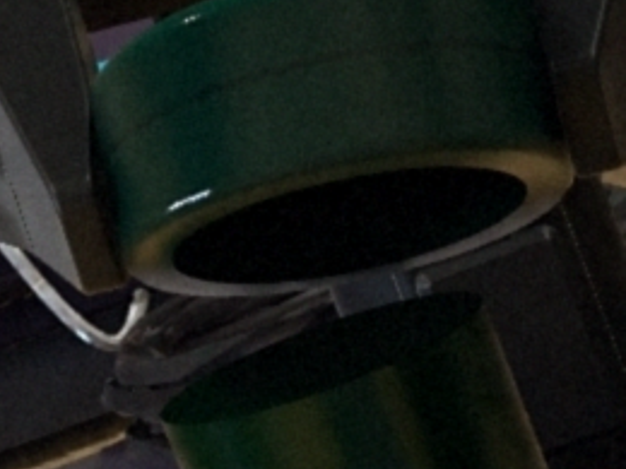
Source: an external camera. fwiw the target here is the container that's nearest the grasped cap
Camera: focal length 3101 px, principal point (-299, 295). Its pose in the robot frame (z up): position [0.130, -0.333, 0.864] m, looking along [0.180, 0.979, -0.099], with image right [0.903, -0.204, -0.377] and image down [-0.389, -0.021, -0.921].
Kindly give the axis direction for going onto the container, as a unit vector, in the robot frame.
[0.00, 0.00, -1.00]
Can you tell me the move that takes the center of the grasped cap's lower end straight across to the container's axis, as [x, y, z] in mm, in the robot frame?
[-2.6, 11.3, 0.0]
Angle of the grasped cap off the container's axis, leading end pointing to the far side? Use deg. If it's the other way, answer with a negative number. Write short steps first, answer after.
If it were straight, the grasped cap would be seen about 81° from end-on
It's seen about 105° from end-on
Its tail end leans 105 - 81 = 24° to the far side, so its leading end points to the near side
Answer: -24
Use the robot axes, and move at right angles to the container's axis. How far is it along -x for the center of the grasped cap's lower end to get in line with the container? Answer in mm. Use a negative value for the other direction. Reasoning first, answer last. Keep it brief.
Move right ≈ -6.5 mm, along [0.93, -0.36, 0.00]
Move to the far side ≈ 9.6 mm, along [0.36, 0.93, 0.00]
x: -6.5 × 0.93 + 9.6 × 0.36 = -2.6 mm
Answer: 2.6
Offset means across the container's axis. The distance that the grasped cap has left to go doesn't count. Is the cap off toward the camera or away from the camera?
toward the camera
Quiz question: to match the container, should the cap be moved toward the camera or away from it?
Away from it
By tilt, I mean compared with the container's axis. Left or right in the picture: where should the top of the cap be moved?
Left
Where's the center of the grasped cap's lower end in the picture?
(348, 228)
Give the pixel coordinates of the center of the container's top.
(318, 357)
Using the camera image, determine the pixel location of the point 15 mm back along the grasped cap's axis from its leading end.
(314, 69)
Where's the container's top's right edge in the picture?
(483, 296)
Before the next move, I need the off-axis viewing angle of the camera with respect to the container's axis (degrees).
79°
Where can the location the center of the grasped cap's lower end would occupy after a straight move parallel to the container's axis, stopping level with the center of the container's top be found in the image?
(395, 351)
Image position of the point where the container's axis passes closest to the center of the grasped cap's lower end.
(272, 239)
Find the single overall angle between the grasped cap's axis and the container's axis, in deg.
26°
